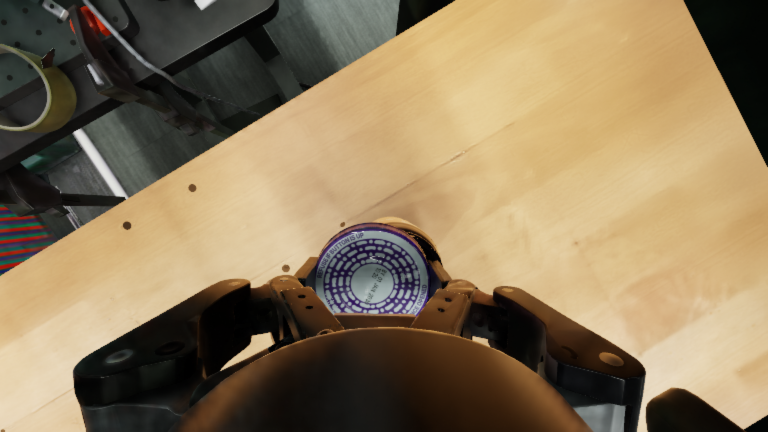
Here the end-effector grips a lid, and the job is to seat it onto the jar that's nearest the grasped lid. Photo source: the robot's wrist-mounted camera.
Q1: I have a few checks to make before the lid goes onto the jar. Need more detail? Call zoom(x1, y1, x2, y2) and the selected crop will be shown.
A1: zoom(310, 150, 550, 390)
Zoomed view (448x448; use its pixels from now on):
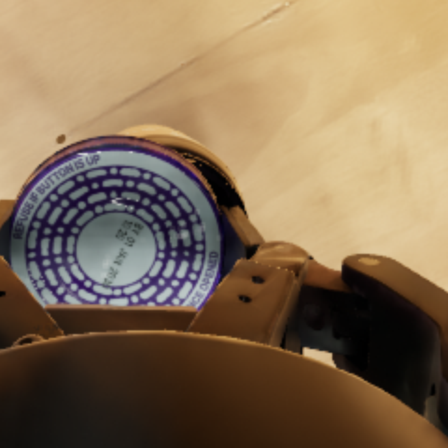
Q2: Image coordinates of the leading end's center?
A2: [116, 238]
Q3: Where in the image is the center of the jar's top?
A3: [165, 245]
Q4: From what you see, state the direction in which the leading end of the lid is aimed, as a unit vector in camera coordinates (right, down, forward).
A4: [-0.04, -0.21, 0.98]
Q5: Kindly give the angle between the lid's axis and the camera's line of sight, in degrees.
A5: 24.7
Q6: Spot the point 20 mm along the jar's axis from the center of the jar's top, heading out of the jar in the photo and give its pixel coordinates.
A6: [170, 264]
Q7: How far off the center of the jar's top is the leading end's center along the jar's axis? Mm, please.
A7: 11.3 mm
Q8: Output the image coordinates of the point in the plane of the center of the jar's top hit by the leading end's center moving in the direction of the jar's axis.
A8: [117, 229]
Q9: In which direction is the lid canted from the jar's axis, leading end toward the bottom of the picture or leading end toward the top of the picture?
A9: up
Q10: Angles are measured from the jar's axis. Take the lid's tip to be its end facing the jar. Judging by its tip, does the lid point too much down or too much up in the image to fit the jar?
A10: up
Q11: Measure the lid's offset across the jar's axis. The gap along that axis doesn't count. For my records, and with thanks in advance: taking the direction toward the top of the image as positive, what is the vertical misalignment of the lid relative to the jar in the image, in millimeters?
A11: +5.6 mm
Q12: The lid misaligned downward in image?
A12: No
